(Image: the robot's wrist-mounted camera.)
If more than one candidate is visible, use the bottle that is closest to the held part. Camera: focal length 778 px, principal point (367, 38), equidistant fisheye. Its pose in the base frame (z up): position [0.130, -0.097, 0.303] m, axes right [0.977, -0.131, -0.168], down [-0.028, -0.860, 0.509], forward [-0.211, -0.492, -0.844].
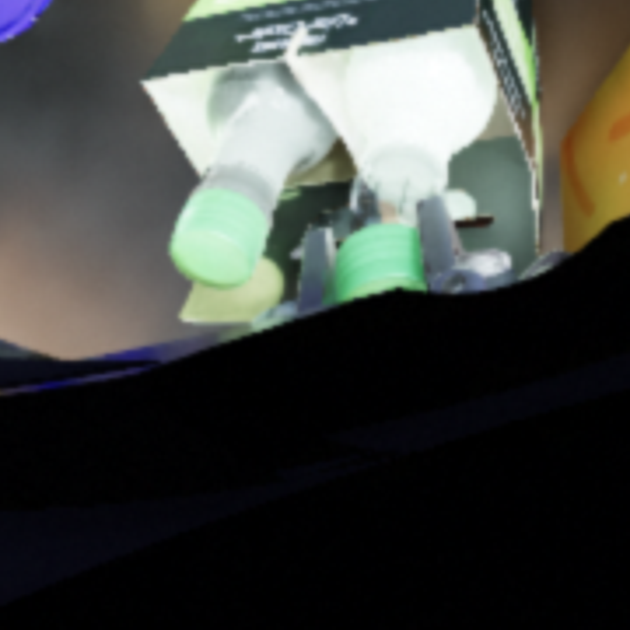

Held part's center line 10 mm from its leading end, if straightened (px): (380, 285)
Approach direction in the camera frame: [0.17, -0.51, 0.84]
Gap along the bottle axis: 3.0 mm
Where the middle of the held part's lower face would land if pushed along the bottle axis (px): (388, 247)
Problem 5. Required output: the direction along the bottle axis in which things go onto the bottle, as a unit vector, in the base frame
[0.00, 0.00, -1.00]
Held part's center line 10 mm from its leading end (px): (389, 286)
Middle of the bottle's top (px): (390, 240)
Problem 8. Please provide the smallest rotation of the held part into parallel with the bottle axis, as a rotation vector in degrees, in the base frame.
[-2, -12, 0]
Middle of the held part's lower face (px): (386, 256)
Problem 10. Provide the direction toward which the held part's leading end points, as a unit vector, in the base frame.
[-0.21, 0.03, -0.98]
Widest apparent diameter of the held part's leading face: 102 px
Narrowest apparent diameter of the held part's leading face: 67 px
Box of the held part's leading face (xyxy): [335, 221, 437, 288]
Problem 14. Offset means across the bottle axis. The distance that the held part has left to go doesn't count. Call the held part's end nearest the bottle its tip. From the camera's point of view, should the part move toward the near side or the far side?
Toward the near side.
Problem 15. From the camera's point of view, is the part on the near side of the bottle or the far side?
The far side.
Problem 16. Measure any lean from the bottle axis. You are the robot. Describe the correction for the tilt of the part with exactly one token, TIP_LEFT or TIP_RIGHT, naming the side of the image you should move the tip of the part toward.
TIP_RIGHT
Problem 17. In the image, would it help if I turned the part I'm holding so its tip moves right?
Yes
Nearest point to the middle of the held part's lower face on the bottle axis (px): (388, 249)
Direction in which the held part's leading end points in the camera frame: [-0.05, -0.52, 0.86]
